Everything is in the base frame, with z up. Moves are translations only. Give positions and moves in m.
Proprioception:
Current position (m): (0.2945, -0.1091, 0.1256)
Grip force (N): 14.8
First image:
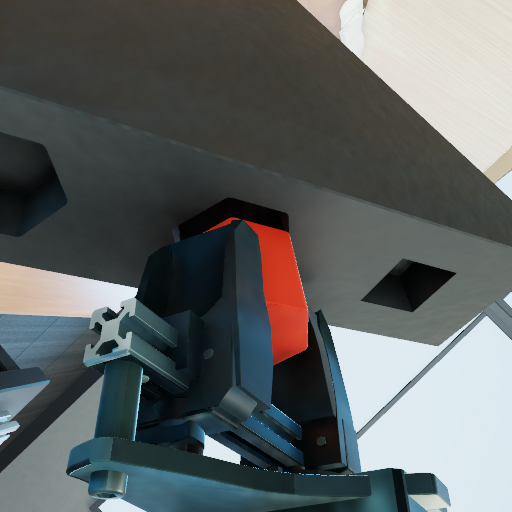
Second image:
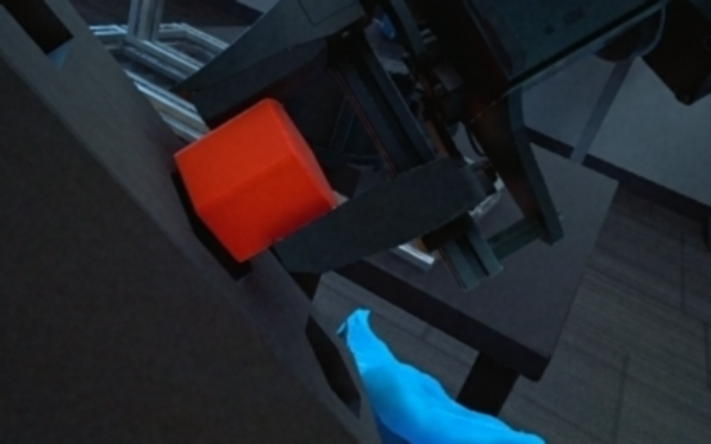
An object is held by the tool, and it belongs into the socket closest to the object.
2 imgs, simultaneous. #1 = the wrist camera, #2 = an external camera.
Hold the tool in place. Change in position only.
(0.0000, 0.0000, 0.0000)
